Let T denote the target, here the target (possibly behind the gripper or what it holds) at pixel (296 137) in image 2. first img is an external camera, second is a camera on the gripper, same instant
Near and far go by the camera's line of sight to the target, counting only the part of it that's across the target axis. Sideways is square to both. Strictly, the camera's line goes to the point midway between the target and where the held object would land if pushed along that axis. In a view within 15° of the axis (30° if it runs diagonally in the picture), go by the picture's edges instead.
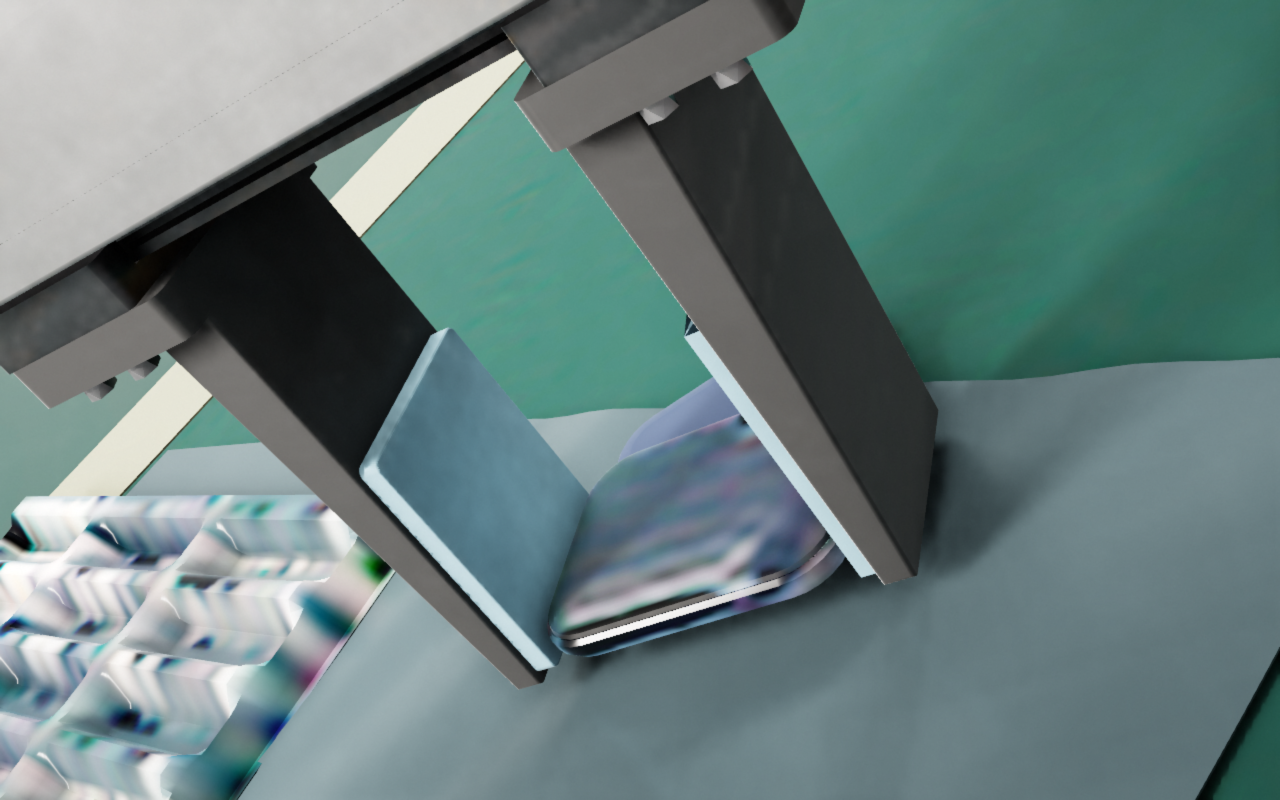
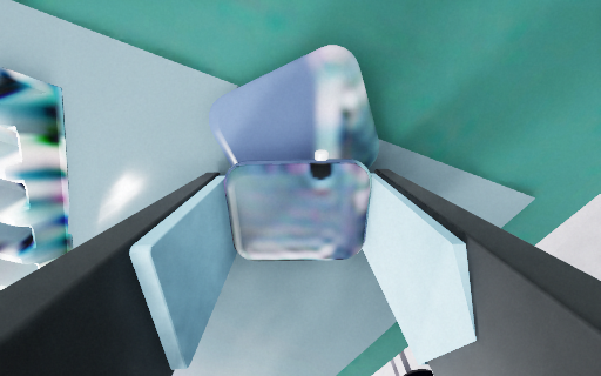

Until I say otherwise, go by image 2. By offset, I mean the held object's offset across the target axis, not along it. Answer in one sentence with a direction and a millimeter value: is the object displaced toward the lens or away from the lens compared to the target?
It is displaced 22 mm away from the lens.

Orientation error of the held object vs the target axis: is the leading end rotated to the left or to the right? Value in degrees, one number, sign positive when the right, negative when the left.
0

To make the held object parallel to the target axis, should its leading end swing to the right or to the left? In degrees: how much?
0°

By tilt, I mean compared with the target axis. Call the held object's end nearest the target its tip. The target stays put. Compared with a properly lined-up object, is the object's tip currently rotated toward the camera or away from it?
The tip is rotated 2° away from the camera.
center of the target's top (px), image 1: (754, 422)
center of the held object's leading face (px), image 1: (723, 526)
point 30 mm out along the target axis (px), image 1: (635, 271)
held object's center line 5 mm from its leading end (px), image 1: (702, 501)
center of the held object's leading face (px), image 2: (298, 205)
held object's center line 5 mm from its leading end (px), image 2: (298, 212)
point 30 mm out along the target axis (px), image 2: (297, 167)
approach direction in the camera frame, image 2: [-0.02, -0.39, 0.92]
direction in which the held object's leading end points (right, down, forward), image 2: [-0.01, -0.36, 0.93]
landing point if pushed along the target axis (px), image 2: (298, 202)
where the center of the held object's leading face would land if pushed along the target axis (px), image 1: (731, 536)

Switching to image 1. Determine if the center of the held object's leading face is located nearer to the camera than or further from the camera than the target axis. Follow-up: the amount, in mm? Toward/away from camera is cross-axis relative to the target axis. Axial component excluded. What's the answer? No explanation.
18 mm nearer

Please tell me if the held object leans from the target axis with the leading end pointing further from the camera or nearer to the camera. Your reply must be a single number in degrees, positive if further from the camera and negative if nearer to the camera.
-2
